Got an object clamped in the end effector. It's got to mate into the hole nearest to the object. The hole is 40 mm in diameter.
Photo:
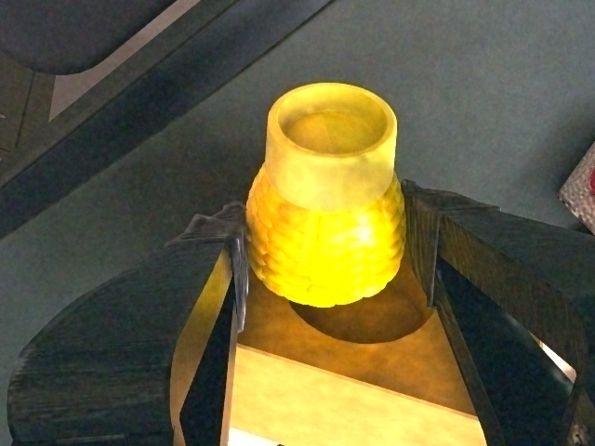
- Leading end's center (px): (322, 246)
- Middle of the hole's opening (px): (360, 276)
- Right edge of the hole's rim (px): (441, 286)
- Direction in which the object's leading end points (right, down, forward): [-0.02, 0.69, 0.73]
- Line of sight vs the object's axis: 41°
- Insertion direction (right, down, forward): [-0.02, 0.69, 0.72]
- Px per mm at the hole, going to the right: 4.0
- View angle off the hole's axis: 40°
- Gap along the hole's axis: 8.1 mm
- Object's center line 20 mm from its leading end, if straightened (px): (327, 186)
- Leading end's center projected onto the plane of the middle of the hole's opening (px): (321, 268)

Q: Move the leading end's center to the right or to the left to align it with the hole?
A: Right

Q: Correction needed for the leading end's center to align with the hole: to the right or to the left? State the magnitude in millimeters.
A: Right, 10.1 mm

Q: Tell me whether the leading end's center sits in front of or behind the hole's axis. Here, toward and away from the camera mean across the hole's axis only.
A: Behind

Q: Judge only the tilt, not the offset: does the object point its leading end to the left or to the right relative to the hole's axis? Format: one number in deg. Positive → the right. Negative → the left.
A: 0

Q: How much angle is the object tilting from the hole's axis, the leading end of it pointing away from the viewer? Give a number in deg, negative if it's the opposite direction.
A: 1
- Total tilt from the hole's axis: 1°
